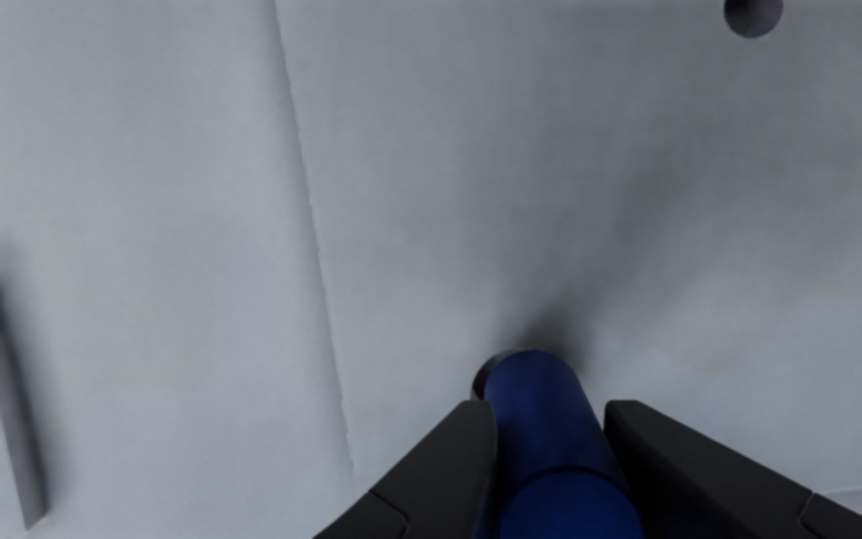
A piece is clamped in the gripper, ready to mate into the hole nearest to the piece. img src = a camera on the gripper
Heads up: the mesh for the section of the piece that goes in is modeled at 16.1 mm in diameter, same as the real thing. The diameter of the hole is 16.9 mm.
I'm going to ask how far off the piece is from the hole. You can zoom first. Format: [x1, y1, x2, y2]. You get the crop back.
[360, 149, 750, 539]
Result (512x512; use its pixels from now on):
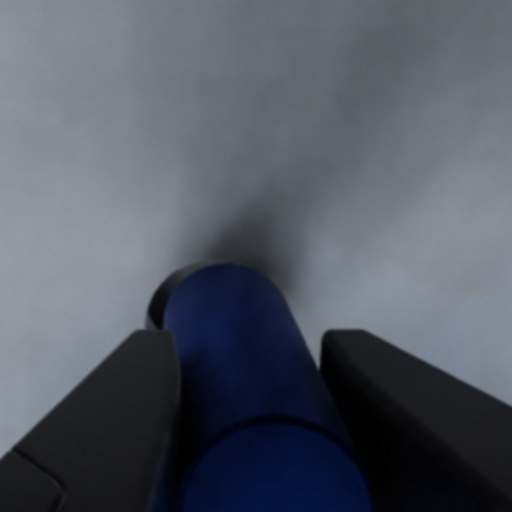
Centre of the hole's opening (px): (211, 324)
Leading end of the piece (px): (227, 323)
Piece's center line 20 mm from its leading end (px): (242, 380)
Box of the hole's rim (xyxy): [145, 261, 276, 386]
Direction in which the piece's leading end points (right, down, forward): [0.04, -0.15, 0.99]
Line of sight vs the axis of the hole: 19°
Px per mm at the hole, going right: 7.6
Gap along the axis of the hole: 5.7 mm
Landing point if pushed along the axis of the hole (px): (223, 309)
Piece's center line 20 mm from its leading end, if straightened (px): (243, 383)

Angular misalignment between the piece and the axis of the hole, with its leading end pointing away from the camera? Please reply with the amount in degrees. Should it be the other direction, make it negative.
1

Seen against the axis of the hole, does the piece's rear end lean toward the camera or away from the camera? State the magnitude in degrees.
Toward, 1°

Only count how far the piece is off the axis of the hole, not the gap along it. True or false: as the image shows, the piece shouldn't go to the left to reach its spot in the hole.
False

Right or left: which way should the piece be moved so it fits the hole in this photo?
left

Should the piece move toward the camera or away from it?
away
